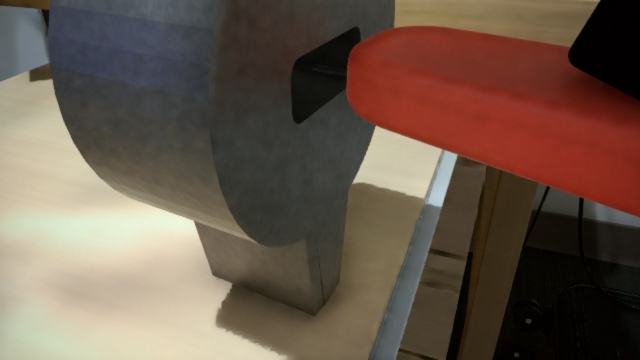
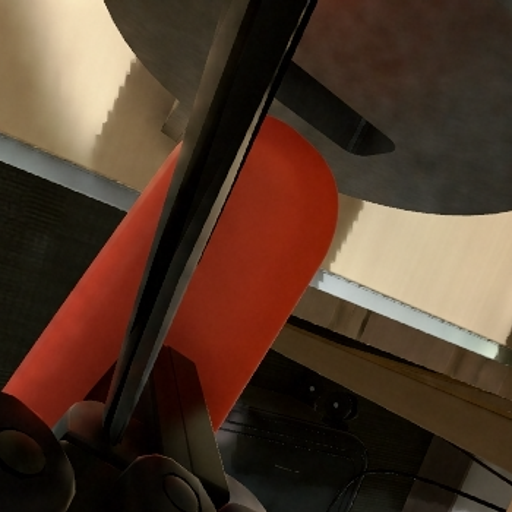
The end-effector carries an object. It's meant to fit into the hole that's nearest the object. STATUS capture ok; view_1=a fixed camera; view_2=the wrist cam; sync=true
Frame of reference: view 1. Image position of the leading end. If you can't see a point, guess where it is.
(362, 61)
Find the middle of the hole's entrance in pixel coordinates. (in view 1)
(329, 71)
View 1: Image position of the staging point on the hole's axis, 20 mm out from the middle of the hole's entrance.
(398, 83)
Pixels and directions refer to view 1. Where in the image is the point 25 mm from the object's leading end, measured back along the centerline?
(454, 83)
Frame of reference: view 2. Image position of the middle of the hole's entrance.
(311, 103)
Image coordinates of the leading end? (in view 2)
(292, 140)
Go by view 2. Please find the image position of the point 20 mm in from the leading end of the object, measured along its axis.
(237, 223)
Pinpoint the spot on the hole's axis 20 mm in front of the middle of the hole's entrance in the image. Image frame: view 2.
(267, 189)
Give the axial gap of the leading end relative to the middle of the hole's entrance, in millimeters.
10.5
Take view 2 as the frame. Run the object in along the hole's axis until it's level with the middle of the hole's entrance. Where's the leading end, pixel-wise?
(317, 92)
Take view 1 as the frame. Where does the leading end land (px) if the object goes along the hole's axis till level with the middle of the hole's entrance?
(326, 56)
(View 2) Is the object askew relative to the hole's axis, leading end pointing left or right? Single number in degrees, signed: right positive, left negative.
6.7
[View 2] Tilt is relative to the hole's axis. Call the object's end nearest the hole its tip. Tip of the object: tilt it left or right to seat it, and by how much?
Left by 6.7°
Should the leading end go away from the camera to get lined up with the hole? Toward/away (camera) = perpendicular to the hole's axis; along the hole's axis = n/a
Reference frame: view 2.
yes
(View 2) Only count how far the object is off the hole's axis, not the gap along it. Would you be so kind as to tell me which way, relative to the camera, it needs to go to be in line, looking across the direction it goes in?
Away from the camera
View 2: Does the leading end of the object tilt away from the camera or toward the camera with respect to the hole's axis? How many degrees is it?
1.3 degrees away
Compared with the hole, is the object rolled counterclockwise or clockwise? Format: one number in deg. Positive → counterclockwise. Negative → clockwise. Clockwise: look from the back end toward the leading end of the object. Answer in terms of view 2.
2.1
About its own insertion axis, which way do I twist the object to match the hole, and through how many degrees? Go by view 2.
Clockwise, through 2.1 degrees.
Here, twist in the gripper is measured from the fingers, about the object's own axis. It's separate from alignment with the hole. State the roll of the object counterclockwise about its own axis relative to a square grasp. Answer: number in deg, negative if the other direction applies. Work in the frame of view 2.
1.3
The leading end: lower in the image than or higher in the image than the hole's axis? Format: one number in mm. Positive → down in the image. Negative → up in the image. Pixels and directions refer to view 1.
-3.8
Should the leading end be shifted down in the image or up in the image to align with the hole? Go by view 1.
down
